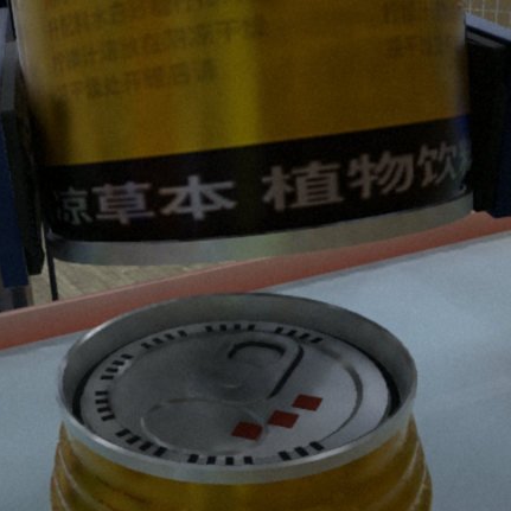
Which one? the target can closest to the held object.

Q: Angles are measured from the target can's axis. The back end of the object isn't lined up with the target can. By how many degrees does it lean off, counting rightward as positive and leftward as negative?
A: -4°
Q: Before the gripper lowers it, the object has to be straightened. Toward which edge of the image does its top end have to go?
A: Right
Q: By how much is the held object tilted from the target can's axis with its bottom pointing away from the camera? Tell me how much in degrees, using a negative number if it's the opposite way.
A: -12
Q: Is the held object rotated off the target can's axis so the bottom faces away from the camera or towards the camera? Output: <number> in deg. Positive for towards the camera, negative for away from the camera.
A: +12
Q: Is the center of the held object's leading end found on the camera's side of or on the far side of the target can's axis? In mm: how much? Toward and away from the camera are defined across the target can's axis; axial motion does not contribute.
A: 3.8 mm to the far side
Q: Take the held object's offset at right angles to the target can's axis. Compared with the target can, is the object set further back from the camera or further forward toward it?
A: Further back
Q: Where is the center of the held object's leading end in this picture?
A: (252, 226)
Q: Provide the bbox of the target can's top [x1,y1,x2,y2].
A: [54, 291, 418, 468]
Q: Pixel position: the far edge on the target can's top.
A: (230, 290)
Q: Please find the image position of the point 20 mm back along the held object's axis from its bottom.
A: (240, 98)
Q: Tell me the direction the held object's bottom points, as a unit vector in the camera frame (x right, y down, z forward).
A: [0.12, 0.98, 0.17]
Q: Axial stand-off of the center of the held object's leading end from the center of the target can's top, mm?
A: 22.5 mm
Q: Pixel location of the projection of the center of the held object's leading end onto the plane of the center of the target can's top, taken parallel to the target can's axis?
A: (256, 351)
